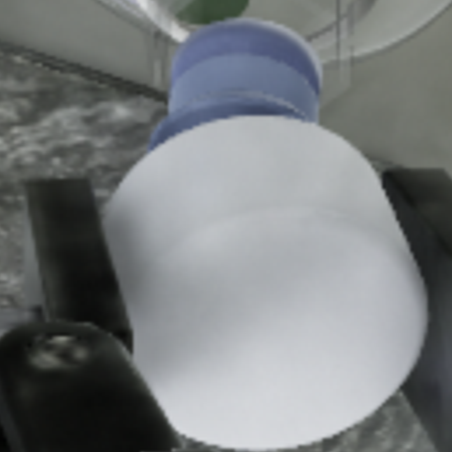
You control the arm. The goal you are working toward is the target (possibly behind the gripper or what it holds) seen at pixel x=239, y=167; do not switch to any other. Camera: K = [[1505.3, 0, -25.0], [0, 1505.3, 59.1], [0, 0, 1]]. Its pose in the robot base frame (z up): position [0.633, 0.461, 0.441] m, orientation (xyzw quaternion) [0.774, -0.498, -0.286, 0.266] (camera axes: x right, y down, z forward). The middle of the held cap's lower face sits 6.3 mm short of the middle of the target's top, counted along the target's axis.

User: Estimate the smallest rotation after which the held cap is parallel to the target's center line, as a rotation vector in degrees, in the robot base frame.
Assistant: [-6, -19, 0]
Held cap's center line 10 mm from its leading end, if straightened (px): (237, 309)
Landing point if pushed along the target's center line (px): (245, 193)
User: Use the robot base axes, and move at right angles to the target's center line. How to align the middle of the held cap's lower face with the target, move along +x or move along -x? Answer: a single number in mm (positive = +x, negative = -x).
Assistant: +4
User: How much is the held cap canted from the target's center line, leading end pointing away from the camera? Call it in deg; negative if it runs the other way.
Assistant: +15
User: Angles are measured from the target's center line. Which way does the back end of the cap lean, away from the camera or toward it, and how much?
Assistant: Toward the camera, 15 degrees.
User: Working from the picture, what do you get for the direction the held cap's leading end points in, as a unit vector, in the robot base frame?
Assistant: [-0.32, 0.10, -0.94]
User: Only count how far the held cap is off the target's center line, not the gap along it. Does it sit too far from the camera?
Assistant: Yes.
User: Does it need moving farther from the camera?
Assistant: No.
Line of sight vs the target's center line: 48°
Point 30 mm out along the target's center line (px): (222, 396)
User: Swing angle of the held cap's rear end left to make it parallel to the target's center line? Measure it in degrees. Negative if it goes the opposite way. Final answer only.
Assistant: +13
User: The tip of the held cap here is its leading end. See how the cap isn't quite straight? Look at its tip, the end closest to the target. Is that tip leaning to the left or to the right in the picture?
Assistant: Left
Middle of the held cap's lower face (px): (242, 236)
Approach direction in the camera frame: [0.18, -0.70, 0.70]
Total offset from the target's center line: 4 mm
